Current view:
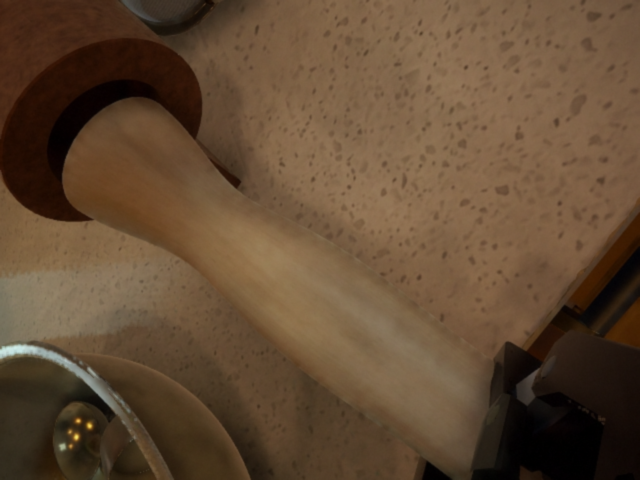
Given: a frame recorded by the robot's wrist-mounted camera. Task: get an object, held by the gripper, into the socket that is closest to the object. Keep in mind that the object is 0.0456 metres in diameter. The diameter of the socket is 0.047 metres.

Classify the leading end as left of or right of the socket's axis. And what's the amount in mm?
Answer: left, 3.1 mm
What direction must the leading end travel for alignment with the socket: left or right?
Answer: right
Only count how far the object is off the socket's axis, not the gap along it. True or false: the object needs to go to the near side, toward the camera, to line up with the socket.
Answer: False
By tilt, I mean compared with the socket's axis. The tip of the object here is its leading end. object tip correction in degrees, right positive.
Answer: 10
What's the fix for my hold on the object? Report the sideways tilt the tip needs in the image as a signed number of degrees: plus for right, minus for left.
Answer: 10°
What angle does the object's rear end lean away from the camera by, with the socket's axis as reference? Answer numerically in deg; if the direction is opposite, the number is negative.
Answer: 7
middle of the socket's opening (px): [113, 139]
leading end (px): [114, 153]
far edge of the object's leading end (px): [138, 180]
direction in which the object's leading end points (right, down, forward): [-0.79, -0.56, 0.25]
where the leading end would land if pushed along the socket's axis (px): [103, 141]
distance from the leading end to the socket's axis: 3.7 mm
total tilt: 12°
